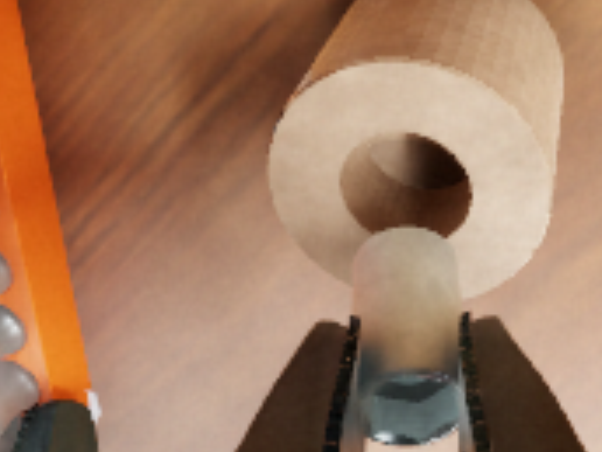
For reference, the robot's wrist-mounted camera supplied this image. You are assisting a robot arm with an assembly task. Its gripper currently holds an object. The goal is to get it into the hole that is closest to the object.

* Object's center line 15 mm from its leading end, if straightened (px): (376, 353)
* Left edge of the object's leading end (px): (354, 254)
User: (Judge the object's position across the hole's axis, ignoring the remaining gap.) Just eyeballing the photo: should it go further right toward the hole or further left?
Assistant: It should go further left.
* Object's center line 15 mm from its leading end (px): (409, 366)
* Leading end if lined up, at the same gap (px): (399, 206)
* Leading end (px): (405, 262)
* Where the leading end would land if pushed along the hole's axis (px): (410, 245)
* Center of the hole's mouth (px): (405, 190)
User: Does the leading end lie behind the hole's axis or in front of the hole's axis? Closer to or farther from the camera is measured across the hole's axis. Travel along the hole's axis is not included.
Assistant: Behind
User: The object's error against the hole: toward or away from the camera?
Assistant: Away
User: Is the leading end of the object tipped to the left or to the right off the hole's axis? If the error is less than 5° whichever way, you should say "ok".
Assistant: Left
